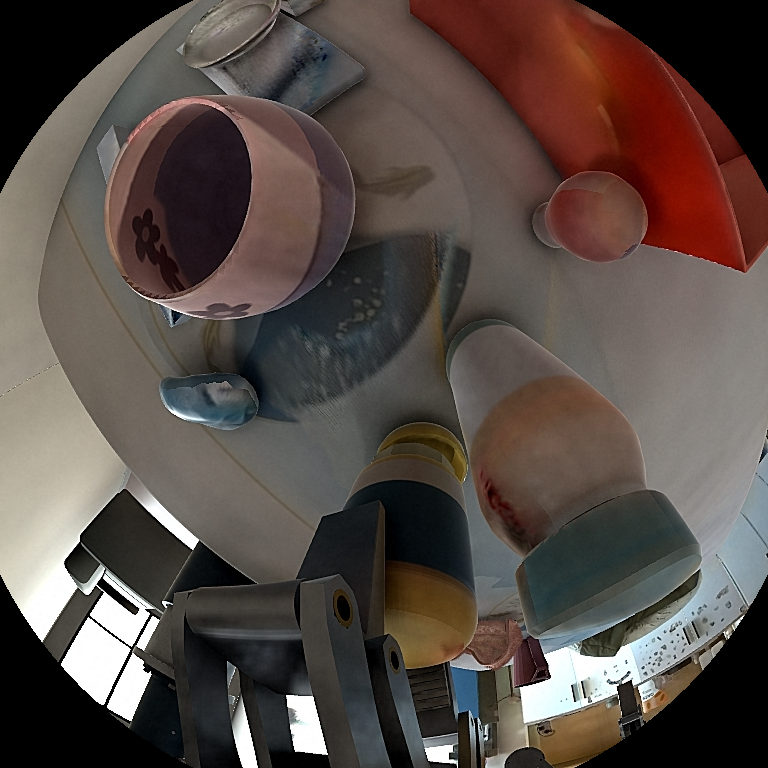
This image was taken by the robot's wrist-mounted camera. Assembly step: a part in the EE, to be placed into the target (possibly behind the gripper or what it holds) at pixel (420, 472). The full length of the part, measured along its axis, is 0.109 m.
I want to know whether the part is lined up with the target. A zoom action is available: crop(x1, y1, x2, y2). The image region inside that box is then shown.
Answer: crop(210, 330, 610, 730)
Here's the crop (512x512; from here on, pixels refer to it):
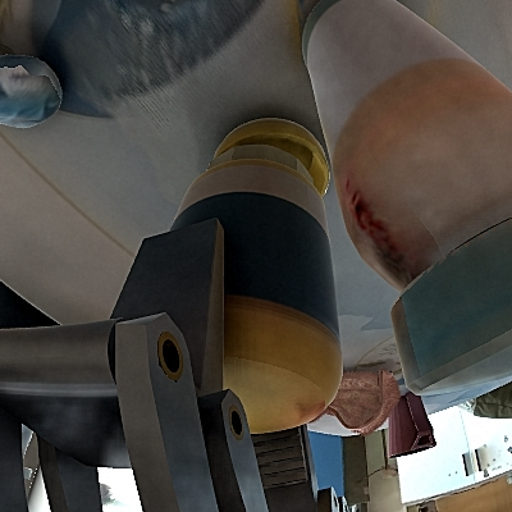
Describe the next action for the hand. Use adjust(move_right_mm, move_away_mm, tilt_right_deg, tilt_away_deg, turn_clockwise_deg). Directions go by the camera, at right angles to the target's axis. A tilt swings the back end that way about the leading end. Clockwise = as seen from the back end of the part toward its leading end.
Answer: adjust(6.3, 4.5, 4, 8, 0)
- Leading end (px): (257, 192)
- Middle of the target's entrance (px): (269, 182)
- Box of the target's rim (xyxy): [215, 137, 324, 219]
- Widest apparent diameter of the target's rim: 109 px
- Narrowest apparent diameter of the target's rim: 82 px
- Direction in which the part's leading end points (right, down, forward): [0.15, -0.26, 0.95]
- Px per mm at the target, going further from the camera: 1.5
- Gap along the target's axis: 13 mm
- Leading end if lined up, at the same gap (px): (270, 199)
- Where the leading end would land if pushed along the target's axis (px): (257, 176)
